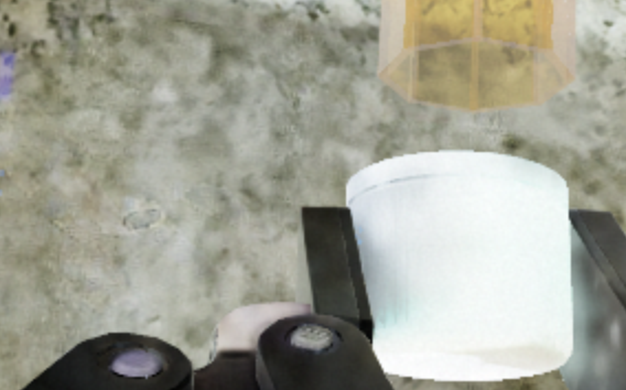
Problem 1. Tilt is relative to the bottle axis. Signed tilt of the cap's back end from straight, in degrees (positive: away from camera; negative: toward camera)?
-4°

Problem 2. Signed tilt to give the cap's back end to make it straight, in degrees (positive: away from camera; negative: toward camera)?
+4°

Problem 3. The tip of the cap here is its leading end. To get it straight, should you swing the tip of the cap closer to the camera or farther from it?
closer

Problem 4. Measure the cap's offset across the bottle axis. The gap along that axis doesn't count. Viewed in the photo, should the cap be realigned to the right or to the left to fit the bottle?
Right

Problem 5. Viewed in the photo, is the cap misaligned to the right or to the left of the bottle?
Left

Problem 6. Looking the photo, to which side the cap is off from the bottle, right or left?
Left

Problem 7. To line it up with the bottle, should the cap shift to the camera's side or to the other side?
the camera's side

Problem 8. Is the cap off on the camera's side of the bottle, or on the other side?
the other side

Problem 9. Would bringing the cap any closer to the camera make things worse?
No
